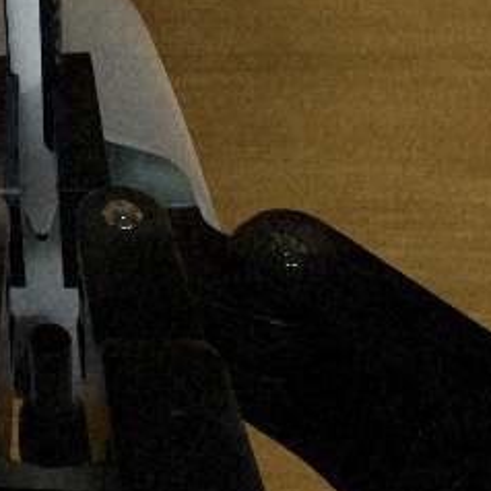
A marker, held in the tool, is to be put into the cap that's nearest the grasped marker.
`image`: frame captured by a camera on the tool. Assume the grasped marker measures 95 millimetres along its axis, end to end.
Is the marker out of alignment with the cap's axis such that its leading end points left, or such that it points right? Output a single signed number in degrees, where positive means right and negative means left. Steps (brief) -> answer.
Leading end at [42, 241]
50 mm back along its center line: [33, 43]
If it were straight, that would be at [28, 28]
The difference has a component of 3.9 px right
At about 5.42 px/mm, that's 3.9 / 5.42 = 0.7 mm
Its back end leans asin(0.7 / 50) = 1° that way, so its leading end points left
Answer: -1

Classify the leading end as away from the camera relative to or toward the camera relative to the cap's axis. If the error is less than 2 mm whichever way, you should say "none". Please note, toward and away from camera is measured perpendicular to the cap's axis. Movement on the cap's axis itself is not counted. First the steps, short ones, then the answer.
Leading end at [42, 241], cap at [49, 338]
Gap along the axis ≈ 27.3 mm
Pushed straight in, it lands at [48, 338]
Its miss has a component of 0.4 px away from the camera
Scale that way ≈ 3.5 px/mm
Offset = 0.4 / 3.5 = 0.1 mm
Answer: none

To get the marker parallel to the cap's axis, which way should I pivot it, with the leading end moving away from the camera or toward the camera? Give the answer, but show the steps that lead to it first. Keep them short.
Leading end at [42, 241]
50 mm back along its center line: [33, 43]
If it were straight, that would be at [28, 28]
The difference has a component of 13.4 px toward the camera
At about 2.12 px/mm, that's 13.4 / 2.12 = 6.3 mm
Its back end leans asin(6.3 / 50) = 7° that way, so its leading end points away from the camera
Answer: Toward
